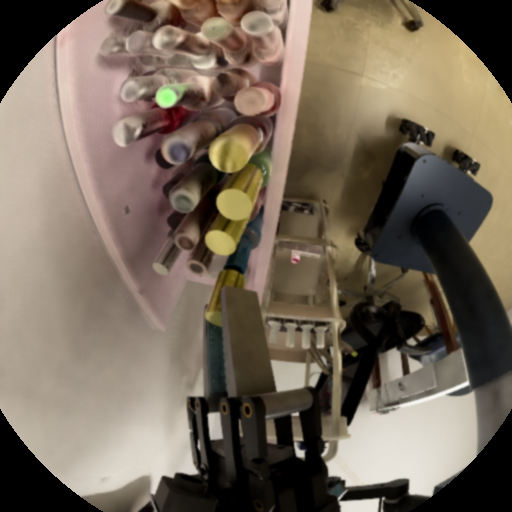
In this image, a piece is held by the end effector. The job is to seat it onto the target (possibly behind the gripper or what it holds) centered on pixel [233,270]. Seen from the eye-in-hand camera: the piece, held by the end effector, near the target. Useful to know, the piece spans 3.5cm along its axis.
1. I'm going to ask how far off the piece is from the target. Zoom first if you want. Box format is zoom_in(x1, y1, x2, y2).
zoom_in(160, 230, 270, 340)
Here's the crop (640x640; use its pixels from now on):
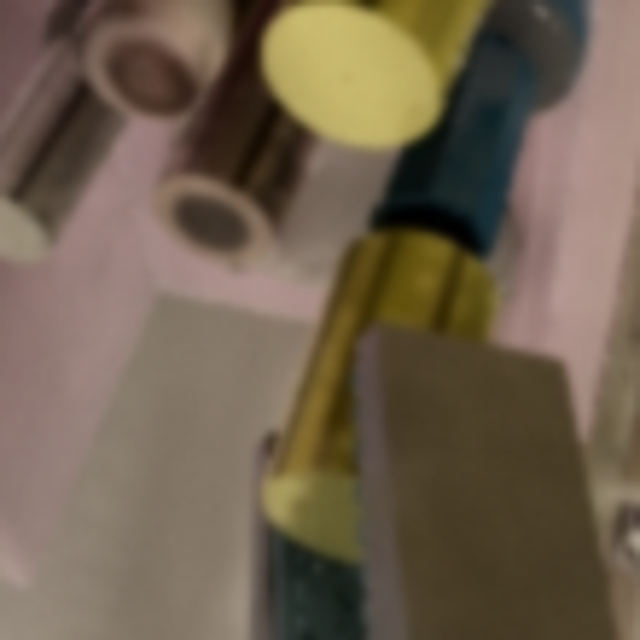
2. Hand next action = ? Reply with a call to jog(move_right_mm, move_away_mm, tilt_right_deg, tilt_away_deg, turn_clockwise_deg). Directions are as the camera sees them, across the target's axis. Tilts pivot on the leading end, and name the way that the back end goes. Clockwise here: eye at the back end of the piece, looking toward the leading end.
jog(-0.3, -5.3, -1, 3, 0)
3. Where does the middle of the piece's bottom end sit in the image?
(417, 285)
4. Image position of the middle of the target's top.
(430, 238)
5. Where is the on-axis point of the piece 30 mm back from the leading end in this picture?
(361, 485)
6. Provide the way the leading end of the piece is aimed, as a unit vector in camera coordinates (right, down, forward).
[0.13, -0.66, 0.73]
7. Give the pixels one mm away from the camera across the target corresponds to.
5.0
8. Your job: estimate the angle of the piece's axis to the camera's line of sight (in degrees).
51 degrees
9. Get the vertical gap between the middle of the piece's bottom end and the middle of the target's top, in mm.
3.7 mm
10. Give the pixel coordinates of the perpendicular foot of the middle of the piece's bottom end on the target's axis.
(423, 260)
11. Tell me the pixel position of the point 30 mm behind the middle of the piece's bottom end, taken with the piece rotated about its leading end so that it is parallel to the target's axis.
(355, 491)
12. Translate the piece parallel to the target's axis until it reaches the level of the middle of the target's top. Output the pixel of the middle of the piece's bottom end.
(424, 263)
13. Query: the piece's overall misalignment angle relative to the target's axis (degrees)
3 degrees
